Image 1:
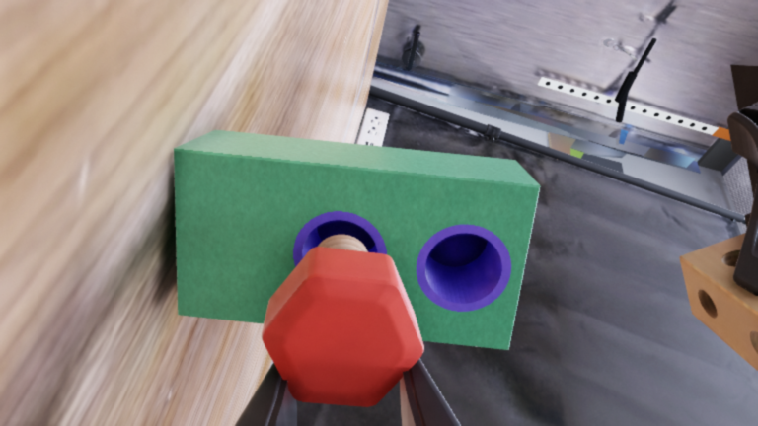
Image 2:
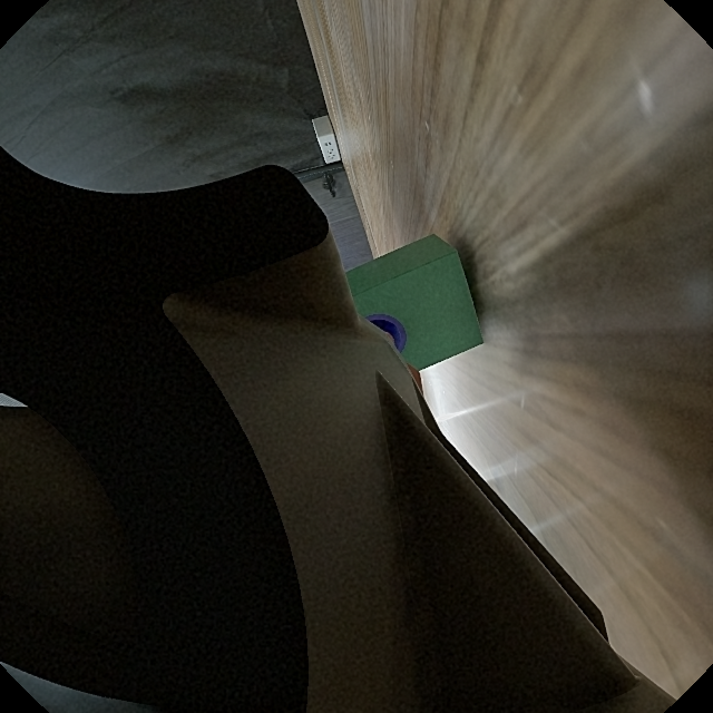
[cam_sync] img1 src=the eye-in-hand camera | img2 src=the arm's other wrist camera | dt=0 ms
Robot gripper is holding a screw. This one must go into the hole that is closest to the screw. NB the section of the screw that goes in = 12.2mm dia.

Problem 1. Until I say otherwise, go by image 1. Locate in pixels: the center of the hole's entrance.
(339, 256)
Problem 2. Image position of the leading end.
(341, 258)
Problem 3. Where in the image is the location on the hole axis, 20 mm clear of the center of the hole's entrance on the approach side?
(327, 297)
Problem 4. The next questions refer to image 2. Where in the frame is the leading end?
(377, 343)
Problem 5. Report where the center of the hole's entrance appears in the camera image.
(377, 340)
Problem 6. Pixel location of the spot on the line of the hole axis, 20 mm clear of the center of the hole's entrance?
(386, 374)
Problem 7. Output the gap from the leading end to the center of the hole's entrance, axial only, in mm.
1 mm
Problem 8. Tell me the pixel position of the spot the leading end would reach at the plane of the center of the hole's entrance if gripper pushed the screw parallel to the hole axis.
(376, 341)
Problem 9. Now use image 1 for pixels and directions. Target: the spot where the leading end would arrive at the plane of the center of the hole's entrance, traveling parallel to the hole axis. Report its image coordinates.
(341, 256)
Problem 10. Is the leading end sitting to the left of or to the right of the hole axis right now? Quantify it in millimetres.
0 mm
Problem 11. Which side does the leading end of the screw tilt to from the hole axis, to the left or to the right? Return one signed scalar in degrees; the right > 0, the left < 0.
-7
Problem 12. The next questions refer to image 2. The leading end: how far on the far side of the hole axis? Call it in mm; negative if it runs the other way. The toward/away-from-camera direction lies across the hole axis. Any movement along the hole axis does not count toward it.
0
